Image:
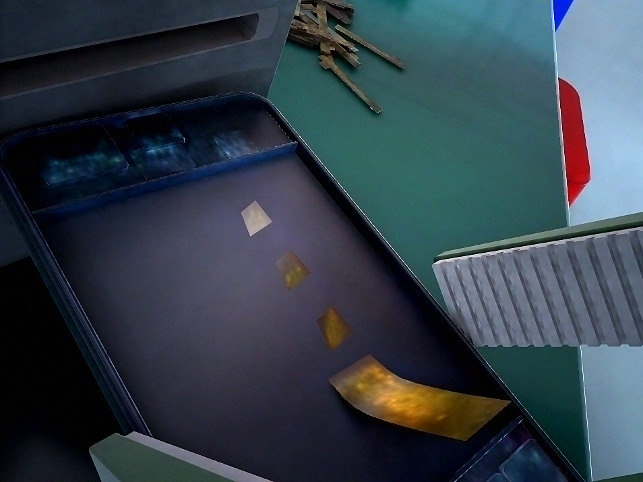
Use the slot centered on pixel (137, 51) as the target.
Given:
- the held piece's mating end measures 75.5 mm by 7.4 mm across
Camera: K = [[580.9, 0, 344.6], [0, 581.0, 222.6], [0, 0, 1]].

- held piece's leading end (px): x=138, y=116
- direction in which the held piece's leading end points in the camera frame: [-0.59, -0.73, 0.35]
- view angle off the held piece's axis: 50°
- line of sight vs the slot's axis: 49°
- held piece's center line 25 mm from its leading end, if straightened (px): x=195, y=180
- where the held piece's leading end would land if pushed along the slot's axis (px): x=130, y=107
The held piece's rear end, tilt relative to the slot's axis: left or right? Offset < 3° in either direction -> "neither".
left
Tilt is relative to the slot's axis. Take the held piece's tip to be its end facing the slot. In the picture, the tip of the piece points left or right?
right
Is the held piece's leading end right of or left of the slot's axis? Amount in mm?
11 mm left
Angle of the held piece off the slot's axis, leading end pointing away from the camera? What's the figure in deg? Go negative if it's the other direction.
4
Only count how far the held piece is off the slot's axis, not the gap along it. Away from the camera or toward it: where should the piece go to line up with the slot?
Toward it
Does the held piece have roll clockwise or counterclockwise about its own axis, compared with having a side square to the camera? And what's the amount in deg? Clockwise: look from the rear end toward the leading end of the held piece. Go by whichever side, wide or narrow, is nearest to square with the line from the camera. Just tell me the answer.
29° clockwise
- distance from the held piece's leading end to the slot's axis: 18 mm
